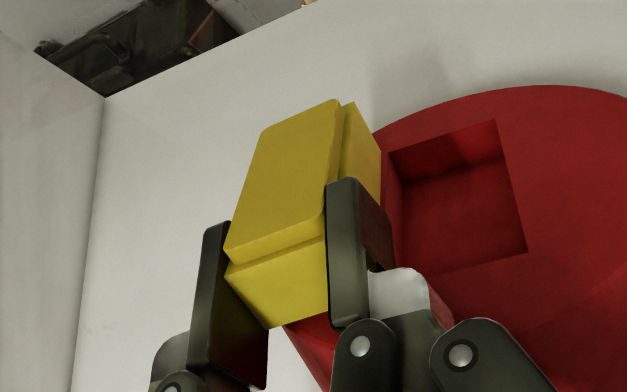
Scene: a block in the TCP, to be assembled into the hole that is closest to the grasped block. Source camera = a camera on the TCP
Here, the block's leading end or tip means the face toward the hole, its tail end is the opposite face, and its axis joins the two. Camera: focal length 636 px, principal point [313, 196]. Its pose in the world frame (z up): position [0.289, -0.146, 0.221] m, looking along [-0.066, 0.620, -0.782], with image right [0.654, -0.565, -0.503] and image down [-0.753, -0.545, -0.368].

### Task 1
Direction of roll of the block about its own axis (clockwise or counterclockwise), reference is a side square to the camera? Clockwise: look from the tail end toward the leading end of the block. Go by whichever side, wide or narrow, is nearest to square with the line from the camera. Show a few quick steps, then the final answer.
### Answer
Across its leading end, its midline runs from [279, 249] to [380, 212]
Square to the camera, that would run from [280, 262] to [376, 200]
So it's rolled about 24° clockwise
Answer: Clockwise
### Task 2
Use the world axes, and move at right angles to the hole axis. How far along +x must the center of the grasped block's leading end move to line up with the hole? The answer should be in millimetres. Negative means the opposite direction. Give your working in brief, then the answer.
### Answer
Move right ≈ 34.2 mm, along [0.91, -0.34, -0.23]
Move farther from the camera ≈ 5.1 mm, along [0.21, 0.86, -0.46]
x: 34.2 × 0.91 + 5.1 × 0.21 = 32.2 mm
Answer: 32.2
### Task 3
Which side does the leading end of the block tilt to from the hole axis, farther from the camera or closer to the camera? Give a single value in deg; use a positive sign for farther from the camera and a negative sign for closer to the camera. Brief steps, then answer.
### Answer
If it were straight, the block would be seen about 59° from end-on
It's seen about 59° from end-on
Its tail end leans 59 - 59 = 0°
Answer: 0
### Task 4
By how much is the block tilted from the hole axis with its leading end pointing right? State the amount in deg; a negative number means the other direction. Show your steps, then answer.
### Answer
Leading end at [328, 231]
20 mm back along its center line: [292, 176]
If it were straight, that would be at [297, 173]
The difference has a component of 5.6 px left
At about 3.78 px/mm, that's 5.6 / 3.78 = 1.5 mm
Its tail end leans asin(1.5 / 20) = 4° that way, so its leading end points right
Answer: 4
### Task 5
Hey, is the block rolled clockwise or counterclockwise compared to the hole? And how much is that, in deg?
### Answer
1° counterclockwise
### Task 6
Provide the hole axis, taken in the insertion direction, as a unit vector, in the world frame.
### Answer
[-0.35, -0.37, -0.86]
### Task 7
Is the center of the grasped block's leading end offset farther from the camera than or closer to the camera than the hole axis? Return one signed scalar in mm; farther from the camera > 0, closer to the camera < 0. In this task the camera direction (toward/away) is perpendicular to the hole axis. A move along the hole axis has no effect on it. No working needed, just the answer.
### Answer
-5.1
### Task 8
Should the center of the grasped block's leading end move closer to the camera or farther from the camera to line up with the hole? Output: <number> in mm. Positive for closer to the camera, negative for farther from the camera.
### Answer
-5.1
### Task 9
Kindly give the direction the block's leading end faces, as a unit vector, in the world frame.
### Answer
[-0.28, -0.38, -0.88]
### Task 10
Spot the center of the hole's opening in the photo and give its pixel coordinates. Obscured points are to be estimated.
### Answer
[445, 193]
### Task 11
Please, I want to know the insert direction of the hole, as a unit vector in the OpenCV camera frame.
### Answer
[0.41, 0.78, 0.47]
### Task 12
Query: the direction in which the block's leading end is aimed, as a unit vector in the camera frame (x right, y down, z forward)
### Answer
[0.47, 0.75, 0.47]
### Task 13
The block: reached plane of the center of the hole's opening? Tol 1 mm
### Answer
No
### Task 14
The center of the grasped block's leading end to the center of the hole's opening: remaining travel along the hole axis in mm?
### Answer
7.7 mm
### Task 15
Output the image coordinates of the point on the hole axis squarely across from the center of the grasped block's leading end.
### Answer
[436, 171]
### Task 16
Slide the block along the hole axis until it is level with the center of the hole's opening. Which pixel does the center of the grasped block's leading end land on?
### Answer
[338, 251]
